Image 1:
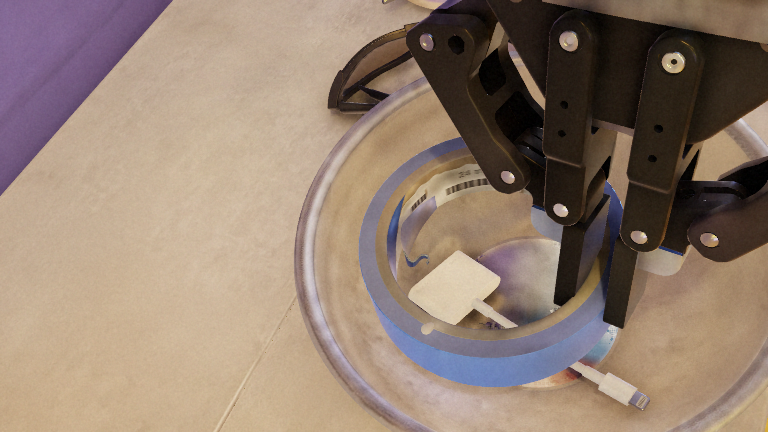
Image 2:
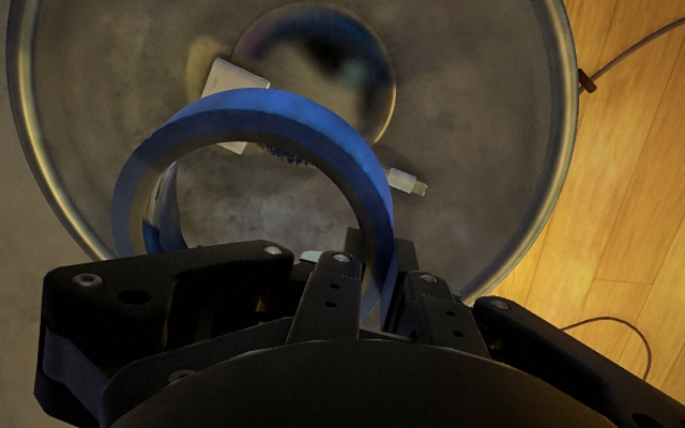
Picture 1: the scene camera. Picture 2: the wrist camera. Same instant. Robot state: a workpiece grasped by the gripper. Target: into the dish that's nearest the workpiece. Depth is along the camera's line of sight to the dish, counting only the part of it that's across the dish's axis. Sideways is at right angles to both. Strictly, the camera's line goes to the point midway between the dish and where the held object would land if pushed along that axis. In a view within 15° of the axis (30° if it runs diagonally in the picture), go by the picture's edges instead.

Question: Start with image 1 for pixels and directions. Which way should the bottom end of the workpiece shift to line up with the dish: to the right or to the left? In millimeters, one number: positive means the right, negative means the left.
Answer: 16.2
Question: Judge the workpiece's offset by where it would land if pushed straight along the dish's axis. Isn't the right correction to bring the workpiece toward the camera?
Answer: No
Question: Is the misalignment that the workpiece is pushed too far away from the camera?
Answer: No
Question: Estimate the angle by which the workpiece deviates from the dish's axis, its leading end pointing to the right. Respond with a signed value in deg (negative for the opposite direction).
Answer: 0
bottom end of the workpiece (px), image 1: [492, 268]
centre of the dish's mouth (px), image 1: [532, 222]
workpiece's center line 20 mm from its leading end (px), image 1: [490, 240]
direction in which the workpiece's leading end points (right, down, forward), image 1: [0.17, 0.57, 0.80]
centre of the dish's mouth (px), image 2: [286, 150]
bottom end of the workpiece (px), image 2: [266, 213]
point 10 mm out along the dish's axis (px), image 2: [281, 161]
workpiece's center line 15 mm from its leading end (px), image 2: [257, 234]
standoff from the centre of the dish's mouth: 1.2 mm
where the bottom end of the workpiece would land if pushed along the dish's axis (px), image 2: [266, 212]
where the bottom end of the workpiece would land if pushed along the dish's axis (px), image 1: [493, 270]
